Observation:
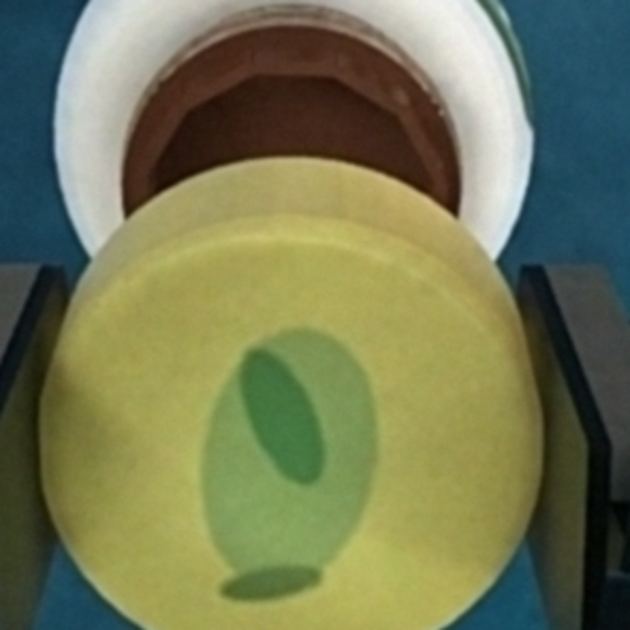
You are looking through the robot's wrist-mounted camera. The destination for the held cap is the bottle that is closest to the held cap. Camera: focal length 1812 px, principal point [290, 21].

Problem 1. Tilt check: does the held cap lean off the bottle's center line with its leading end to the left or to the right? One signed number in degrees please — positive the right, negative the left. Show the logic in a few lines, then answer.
Leading end at [293, 369]
10 mm back along its center line: [290, 427]
If it were straight, that would be at [292, 408]
The difference has a component of 1.5 px to the left
At about 12.49 px/mm, that's 1.5 / 12.49 = 0.1 mm
Its rear end leans asin(0.1 / 10) = 1° that way, so its leading end points to the right
Final answer: 1

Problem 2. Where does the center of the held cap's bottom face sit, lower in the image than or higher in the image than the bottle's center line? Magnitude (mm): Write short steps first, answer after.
Leading end at [293, 369], bottle at [290, 216]
Gap along the axis ≈ 38.3 mm
Pushed straight on, it lands at [296, 258]
Its miss has a component of 41.8 px toward the bottom of the picture
Scale that way ≈ 9.21 px/mm
Offset = 41.8 / 9.21 = 4.5 mm
Final answer: Lower, 4.5 mm

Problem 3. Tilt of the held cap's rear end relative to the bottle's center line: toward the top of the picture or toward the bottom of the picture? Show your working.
Leading end at [293, 369]
10 mm back along its center line: [290, 427]
If it were straight, that would be at [292, 408]
The difference has a component of 20.0 px toward the bottom of the picture
At about 12.08 px/mm, that's 20.0 / 12.08 = 1.7 mm
Its rear end leans asin(1.7 / 10) = 10° that way, so its leading end points toward the top of the picture
Final answer: Down

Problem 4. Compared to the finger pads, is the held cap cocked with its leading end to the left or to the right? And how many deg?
Right, 1°

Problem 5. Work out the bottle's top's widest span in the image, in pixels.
317 px

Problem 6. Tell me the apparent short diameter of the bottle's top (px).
308 px

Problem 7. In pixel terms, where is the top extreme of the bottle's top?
[290, 58]
